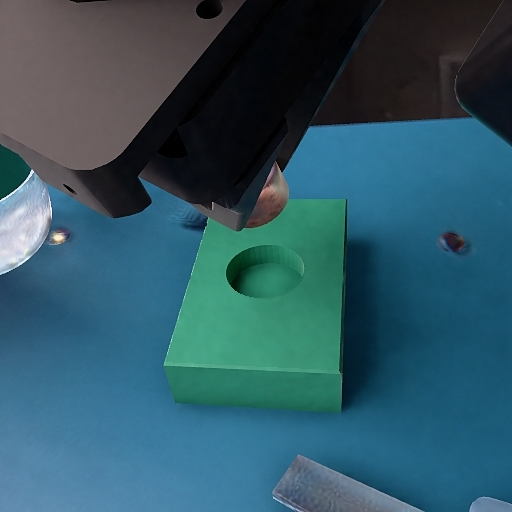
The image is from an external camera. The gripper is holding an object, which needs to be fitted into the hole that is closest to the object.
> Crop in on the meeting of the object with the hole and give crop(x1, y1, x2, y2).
crop(140, 90, 370, 320)
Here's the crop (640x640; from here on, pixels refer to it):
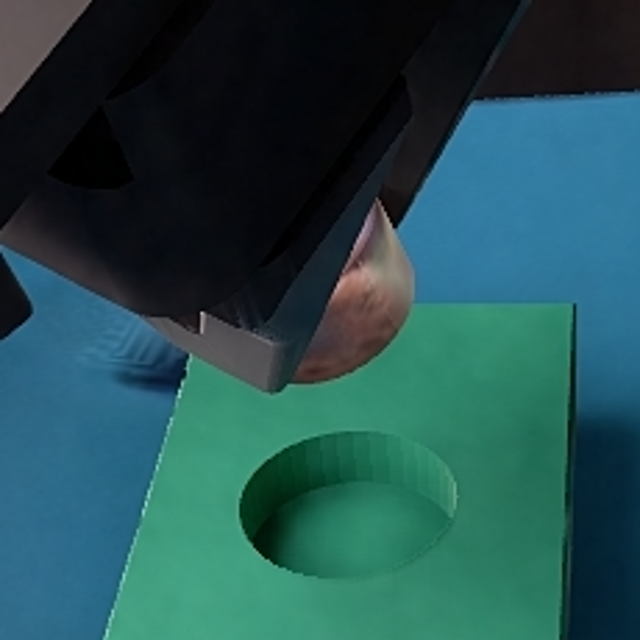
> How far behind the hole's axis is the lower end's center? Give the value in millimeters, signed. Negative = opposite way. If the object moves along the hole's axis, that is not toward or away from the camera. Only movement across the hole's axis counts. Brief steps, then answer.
Lower end at [324, 304], hole at [347, 500]
Gap along the axis ≈ 30.4 mm
Pushed straight in, it lands at [347, 498]
Its miss has a component of 2.0 px away from the viewer
Scale that way ≈ 5.37 px/mm
Offset = 2.0 / 5.37 = 0.4 mm
=> 0.4
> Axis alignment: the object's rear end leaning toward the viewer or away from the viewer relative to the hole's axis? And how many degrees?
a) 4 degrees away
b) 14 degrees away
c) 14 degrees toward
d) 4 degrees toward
c
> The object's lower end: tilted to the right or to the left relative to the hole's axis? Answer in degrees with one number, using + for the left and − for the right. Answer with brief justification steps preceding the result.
Lower end at [324, 304]
10 mm back along its center line: [294, 251]
If it were straight, that would be at [315, 232]
The difference has a component of 22.9 px to the left
At about 9.06 px/mm, that's 22.9 / 9.06 = 2.5 mm
Its rear end leans asin(2.5 / 10) = 14° that way, so its lower end points to the right
=> -14
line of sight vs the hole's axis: 47 degrees
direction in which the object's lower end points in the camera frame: [0.32, 0.51, 0.80]
